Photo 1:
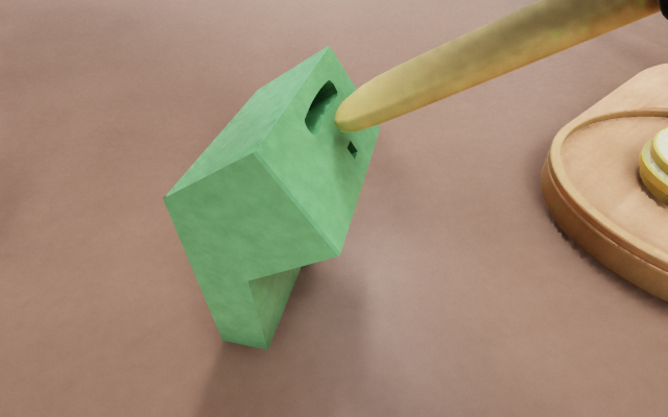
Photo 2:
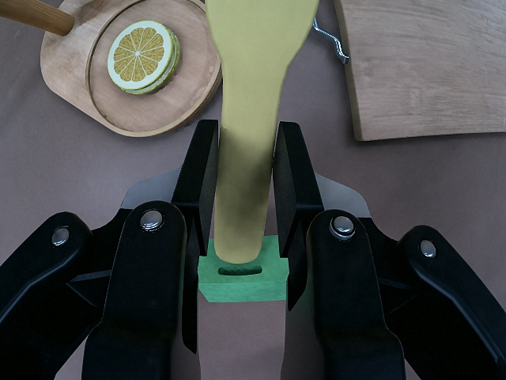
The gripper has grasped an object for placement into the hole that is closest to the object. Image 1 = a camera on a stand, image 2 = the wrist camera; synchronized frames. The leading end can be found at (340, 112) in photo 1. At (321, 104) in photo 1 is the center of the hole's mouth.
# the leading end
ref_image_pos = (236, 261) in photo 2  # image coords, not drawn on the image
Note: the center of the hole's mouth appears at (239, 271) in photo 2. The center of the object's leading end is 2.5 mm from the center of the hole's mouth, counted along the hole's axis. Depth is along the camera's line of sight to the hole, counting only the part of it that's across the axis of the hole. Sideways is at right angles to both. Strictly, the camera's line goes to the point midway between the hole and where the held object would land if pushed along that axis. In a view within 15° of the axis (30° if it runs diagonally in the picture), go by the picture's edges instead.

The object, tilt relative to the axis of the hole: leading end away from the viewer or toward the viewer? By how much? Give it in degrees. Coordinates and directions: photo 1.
away, 11°
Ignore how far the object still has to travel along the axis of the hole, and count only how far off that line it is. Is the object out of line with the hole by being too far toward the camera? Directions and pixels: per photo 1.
No
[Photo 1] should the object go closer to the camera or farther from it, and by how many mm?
closer to the camera, 3.0 mm
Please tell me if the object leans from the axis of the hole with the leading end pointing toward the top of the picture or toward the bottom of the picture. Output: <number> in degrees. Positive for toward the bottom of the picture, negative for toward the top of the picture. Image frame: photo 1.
-2
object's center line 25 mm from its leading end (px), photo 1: (421, 77)
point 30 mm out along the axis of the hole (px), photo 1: (425, 49)
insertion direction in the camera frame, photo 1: [-0.80, 0.28, 0.53]
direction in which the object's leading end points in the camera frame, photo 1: [-0.73, 0.17, 0.66]
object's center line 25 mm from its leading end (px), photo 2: (238, 238)
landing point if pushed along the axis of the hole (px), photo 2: (237, 263)
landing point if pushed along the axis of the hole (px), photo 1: (333, 116)
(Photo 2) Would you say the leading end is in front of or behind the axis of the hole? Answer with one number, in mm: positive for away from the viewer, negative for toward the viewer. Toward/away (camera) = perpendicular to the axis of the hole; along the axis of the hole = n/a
5.1
